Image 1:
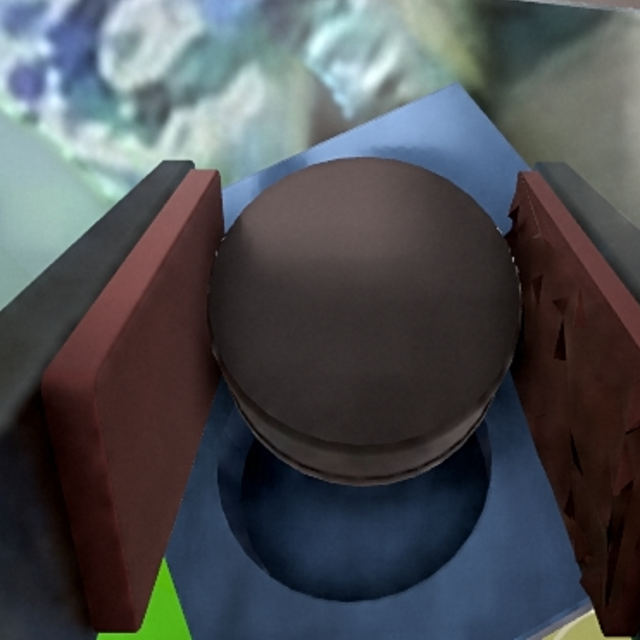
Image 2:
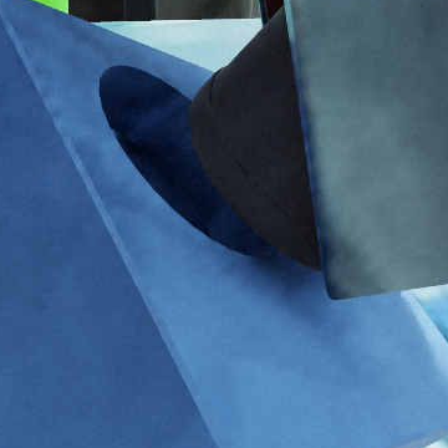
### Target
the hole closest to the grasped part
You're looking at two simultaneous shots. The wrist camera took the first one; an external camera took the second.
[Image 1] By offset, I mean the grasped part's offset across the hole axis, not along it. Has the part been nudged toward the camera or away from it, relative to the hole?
Away from it
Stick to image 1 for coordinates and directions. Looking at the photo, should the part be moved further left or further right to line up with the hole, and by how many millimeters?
Further left, 5.0 mm
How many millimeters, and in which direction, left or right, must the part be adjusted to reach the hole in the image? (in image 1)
5.0 mm, left
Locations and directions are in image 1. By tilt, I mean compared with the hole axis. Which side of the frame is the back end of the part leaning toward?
Right
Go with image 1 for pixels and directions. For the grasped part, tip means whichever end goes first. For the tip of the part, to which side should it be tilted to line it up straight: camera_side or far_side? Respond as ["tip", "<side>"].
["tip", "camera_side"]
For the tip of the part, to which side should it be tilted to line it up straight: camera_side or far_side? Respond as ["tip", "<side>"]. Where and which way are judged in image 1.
["tip", "camera_side"]
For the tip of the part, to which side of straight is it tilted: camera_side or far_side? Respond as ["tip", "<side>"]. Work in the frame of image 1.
["tip", "far_side"]
